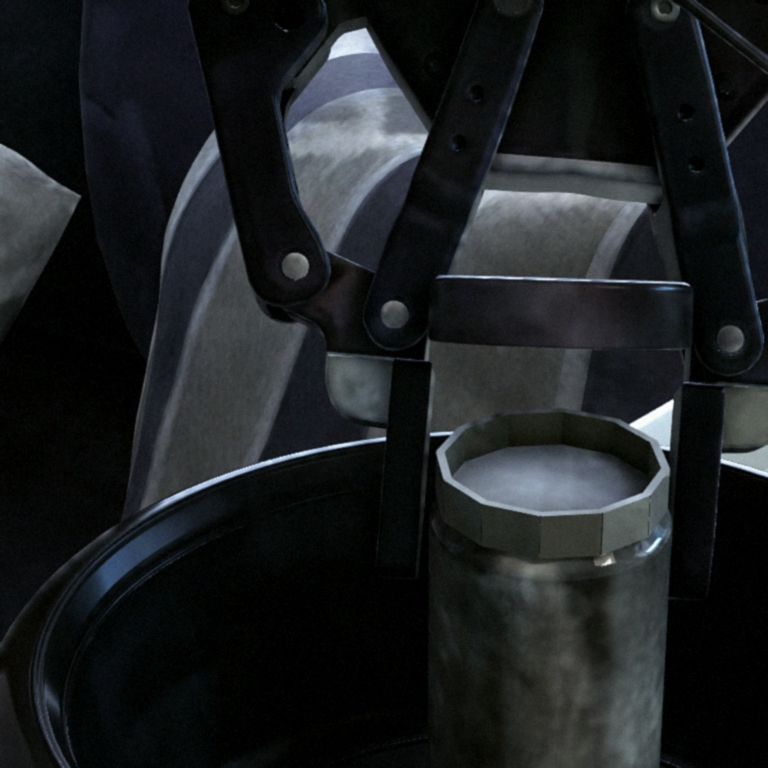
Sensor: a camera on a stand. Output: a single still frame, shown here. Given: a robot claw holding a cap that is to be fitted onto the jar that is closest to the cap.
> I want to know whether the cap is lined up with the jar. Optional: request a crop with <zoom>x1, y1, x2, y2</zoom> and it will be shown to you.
<zoom>350, 240, 740, 630</zoom>
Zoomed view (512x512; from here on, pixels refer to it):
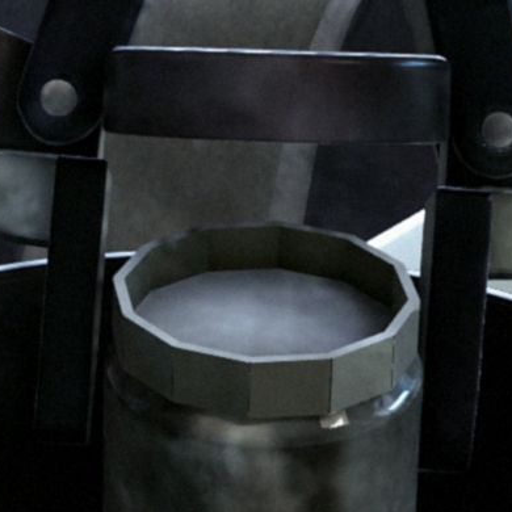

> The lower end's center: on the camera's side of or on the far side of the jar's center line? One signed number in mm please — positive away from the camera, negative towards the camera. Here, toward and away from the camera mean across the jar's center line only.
+17.8

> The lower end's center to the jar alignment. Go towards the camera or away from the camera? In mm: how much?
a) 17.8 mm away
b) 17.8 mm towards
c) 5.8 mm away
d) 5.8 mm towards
b

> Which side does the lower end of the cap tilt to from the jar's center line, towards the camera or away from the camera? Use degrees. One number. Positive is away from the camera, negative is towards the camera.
-23

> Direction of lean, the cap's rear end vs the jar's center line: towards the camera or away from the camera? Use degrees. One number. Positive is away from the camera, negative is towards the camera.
+23

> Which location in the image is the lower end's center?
(275, 136)

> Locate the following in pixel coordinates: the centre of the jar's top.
(265, 288)

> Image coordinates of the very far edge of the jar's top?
(267, 220)

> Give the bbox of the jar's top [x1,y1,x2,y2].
[114, 220, 417, 362]

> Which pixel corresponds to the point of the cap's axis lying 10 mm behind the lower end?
(277, 59)

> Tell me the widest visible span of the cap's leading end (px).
345

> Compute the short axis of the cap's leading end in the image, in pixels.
12

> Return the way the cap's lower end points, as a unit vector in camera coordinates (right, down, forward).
[-0.03, 1.00, 0.05]

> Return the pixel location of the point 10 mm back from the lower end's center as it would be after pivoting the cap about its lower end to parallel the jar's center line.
(277, 66)

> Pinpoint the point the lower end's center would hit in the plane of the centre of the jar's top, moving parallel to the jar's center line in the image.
(272, 225)

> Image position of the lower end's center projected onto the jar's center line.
(268, 197)
